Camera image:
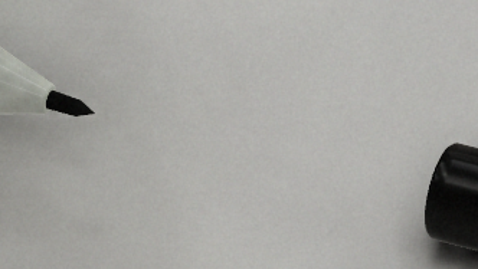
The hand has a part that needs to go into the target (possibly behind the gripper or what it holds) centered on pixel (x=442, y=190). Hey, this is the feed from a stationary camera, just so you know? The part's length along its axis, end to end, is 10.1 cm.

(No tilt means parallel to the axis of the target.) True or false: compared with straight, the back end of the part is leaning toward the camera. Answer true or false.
true
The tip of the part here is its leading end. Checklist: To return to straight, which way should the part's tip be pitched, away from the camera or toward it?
The tip should be pitched 4° toward the camera.
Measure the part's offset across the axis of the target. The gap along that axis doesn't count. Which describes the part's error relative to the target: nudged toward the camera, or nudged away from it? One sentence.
It's nudged toward the camera.
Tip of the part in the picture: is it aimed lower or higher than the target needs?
lower
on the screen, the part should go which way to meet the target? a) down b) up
b
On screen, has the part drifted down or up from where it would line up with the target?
Down
